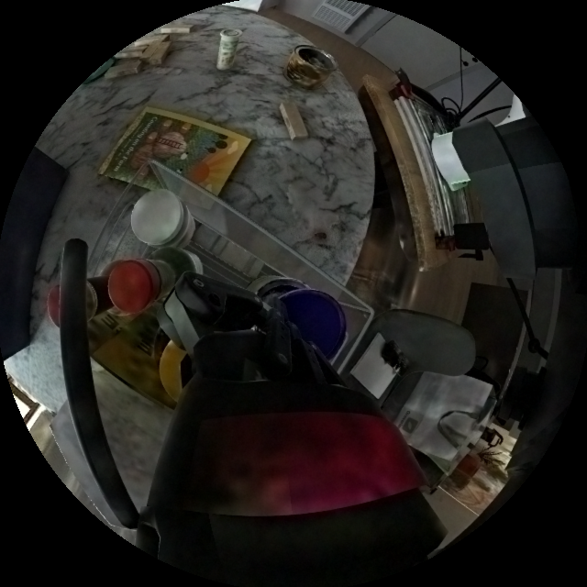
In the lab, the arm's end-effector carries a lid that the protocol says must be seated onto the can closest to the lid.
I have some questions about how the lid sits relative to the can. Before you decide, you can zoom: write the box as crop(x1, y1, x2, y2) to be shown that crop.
crop(230, 260, 380, 410)
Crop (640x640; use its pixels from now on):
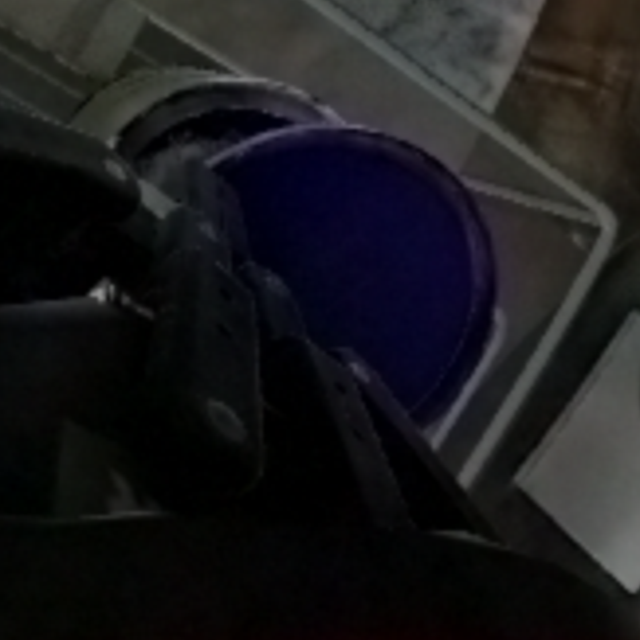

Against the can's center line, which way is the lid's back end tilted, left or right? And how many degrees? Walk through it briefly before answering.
Leading end at x=308, y=307
10 mm back along its center line: x=321, y=326
If it were straight, that would be at x=326, y=321
The difference has a component of 5.4 px left
At about 4.3 px/mm, that's 5.4 / 4.3 = 1.3 mm
Its back end leans asin(1.3 / 10) = 7° that way, so its leading end points right
=> Left, 7°

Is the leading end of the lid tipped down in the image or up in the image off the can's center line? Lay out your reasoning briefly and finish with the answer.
Leading end at x=308, y=307
10 mm back along its center line: x=321, y=326
If it were straight, that would be at x=326, y=321
The difference has a component of 4.3 px down in the image
At about 4.34 px/mm, that's 4.3 / 4.34 = 1.0 mm
Its back end leans asin(1.0 / 10) = 6° that way, so its leading end points up in the image
=> Up

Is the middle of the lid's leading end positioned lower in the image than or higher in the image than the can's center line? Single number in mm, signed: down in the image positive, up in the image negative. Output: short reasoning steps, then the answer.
Leading end at x=308, y=307, can at x=237, y=242
Gap along the axis ≈ 37.4 mm
Pushed straight on, it lands at x=250, y=263
Its miss has a component of 21.8 px down in the image
Scale that way ≈ 3.67 px/mm
Offset = 21.8 / 3.67 = 5.9 mm
=> 5.9
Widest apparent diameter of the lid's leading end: 378 px
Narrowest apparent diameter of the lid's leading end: 324 px
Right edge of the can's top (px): x=384, y=227
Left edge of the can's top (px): x=70, y=257
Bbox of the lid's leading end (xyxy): [117, 123, 479, 464]
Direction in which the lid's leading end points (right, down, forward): [-0.24, -0.25, 0.94]
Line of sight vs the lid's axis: 30°
